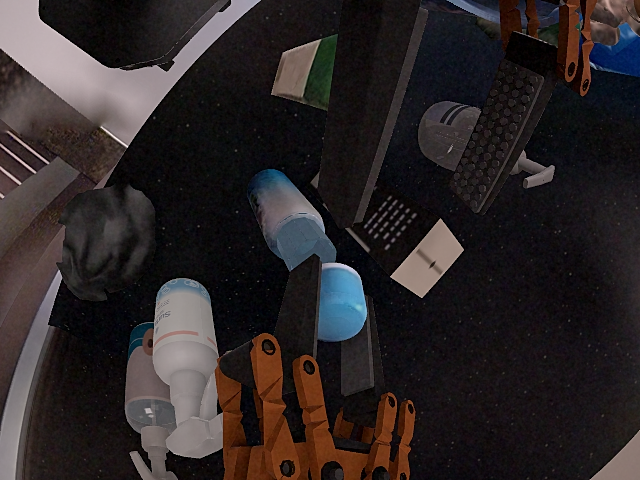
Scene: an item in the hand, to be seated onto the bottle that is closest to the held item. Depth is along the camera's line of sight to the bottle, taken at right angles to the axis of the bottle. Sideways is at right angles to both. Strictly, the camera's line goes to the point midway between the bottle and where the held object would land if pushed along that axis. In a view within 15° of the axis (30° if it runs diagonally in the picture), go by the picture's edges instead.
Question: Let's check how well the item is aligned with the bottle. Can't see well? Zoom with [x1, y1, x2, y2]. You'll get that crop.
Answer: [230, 200, 400, 370]
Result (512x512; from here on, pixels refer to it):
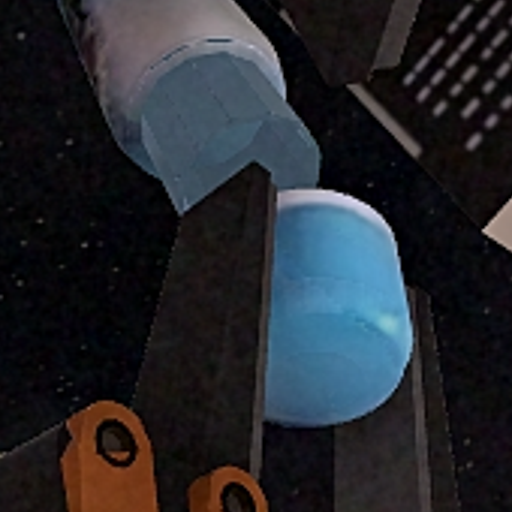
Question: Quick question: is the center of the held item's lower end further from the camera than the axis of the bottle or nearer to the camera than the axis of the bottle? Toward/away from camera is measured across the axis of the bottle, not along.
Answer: further
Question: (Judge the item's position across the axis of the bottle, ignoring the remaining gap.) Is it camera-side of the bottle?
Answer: No.
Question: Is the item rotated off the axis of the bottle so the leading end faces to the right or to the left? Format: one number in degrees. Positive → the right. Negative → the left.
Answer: +19
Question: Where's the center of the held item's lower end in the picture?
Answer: [303, 262]
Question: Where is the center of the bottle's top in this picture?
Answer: [250, 182]
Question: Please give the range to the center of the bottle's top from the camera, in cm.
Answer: 18.0 cm
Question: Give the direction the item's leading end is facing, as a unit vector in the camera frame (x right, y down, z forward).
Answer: [-0.02, -0.55, 0.83]
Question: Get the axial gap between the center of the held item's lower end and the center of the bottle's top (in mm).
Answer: 15.3
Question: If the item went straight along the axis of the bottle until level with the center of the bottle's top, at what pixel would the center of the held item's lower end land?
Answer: [276, 219]
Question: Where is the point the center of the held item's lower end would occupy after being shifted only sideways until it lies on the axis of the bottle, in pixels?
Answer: [278, 225]
